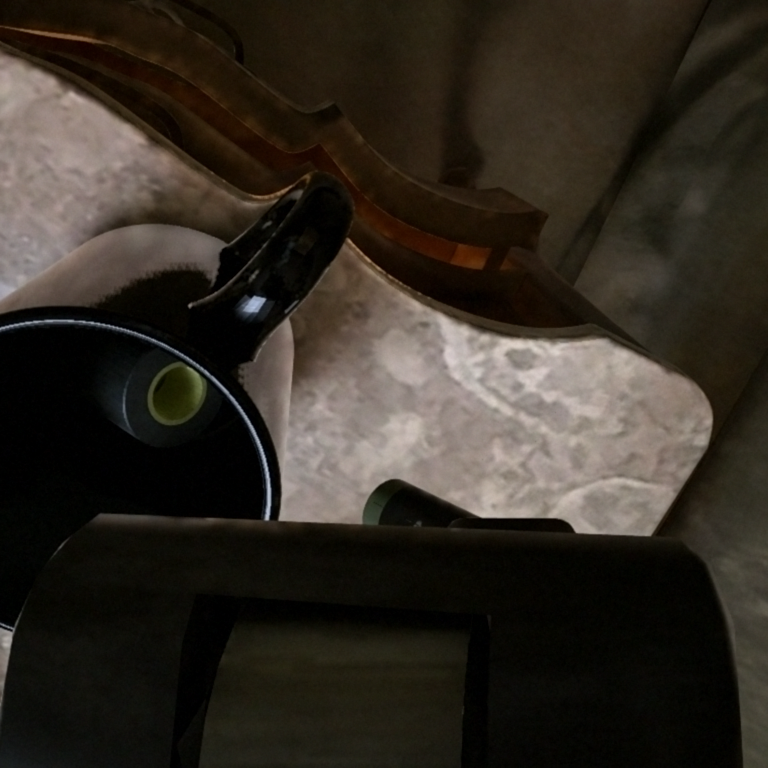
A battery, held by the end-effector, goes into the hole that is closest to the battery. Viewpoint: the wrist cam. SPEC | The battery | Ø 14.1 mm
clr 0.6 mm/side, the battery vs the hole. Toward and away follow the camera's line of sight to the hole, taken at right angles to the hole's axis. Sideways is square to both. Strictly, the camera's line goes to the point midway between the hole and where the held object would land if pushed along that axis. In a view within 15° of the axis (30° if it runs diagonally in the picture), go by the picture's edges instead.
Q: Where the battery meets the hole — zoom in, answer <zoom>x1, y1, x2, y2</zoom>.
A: <zoom>160, 210, 540, 590</zoom>
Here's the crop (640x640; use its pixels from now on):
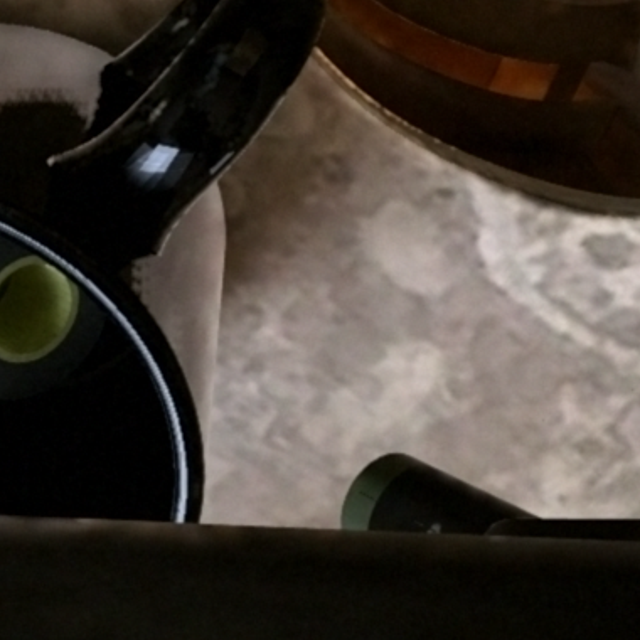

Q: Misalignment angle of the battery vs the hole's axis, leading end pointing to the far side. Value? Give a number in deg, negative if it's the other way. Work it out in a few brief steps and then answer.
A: Leading end at (376, 501)
10 mm back along its center line: (430, 530)
If it were straight, that would be at (435, 535)
The difference has a component of 6.5 px to the near side
At about 4.33 px/mm, that's 6.5 / 4.33 = 1.5 mm
Its back end leans asin(1.5 / 10) = 9° that way, so its leading end points to the far side
=> +9

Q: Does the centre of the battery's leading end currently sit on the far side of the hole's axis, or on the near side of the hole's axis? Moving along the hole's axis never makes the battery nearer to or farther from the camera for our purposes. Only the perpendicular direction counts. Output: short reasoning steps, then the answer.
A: Leading end at (376, 501), hole at (30, 309)
Gap along the axis ≈ 74.5 mm
Pushed straight in, it lands at (46, 317)
Its miss has a component of 17.8 px to the far side
Scale that way ≈ 4.95 px/mm
Offset = 17.8 / 4.95 = 3.6 mm
=> Far side

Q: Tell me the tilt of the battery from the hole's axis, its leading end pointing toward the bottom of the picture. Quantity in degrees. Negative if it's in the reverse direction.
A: +1
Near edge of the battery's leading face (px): (342, 482)
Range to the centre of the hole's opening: 20.7 cm
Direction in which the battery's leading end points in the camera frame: [-0.65, -0.22, 0.73]
